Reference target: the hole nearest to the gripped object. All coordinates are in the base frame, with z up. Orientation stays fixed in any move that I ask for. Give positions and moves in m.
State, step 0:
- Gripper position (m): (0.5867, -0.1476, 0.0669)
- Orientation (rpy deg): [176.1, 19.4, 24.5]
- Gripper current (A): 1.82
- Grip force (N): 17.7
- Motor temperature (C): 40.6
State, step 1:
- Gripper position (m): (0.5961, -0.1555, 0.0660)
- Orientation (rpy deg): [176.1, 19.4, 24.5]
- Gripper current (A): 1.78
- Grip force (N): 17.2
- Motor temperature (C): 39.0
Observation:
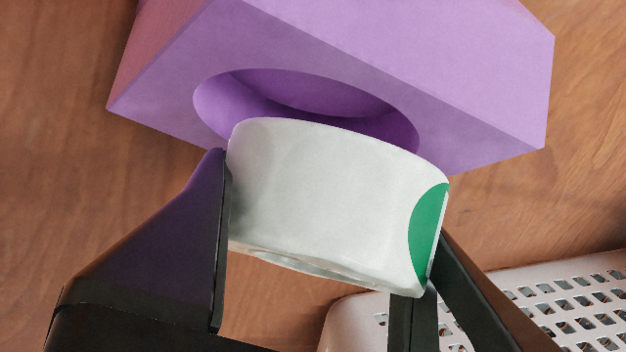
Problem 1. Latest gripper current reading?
1.78 A
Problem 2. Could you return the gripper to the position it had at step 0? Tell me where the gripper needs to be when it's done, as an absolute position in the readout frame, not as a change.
(0.5867, -0.1476, 0.0669)
